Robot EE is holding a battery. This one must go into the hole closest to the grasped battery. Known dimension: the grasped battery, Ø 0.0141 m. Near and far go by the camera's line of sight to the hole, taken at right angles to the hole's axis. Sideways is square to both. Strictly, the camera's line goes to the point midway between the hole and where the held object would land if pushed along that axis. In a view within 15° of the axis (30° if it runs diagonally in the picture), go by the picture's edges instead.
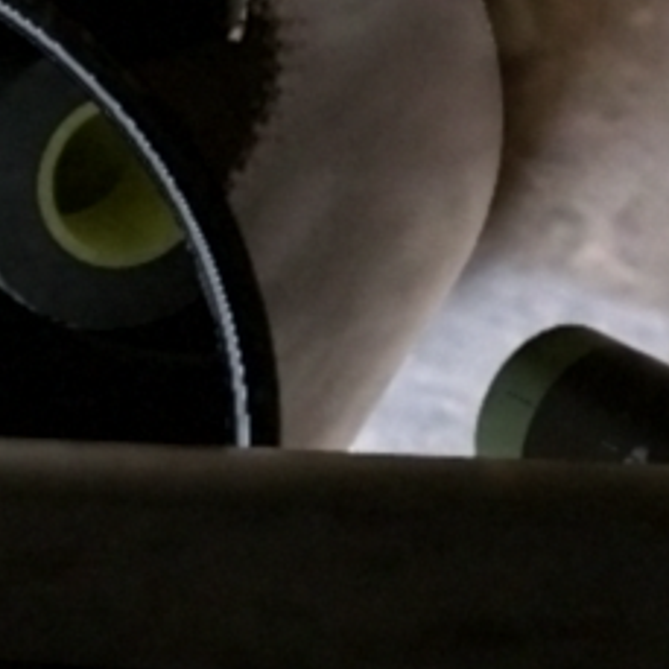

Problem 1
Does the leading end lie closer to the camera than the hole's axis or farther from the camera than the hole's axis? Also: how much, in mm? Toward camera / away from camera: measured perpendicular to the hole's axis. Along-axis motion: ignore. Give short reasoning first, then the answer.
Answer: Leading end at (535, 408), hole at (125, 179)
Gap along the axis ≈ 74.5 mm
Pushed straight in, it lands at (154, 194)
Its miss has a component of 32.5 px farther from the camera
Scale that way ≈ 9.02 px/mm
Offset = 32.5 / 9.02 = 3.6 mm
=> farther, 3.6 mm

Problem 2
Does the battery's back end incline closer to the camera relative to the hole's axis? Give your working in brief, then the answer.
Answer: If it were straight, the battery would be seen about 37° from end-on
It's seen about 47° from end-on
Its back end leans 47 - 37 = 10° farther from the camera, so its leading end points closer to the camera
=> no

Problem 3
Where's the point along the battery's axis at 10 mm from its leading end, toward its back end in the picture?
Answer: (629, 458)

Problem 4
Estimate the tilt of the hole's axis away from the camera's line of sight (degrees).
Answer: 24°

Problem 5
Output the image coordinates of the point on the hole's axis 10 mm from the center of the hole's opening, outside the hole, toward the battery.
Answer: (162, 200)

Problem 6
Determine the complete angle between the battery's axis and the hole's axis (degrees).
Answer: 11°
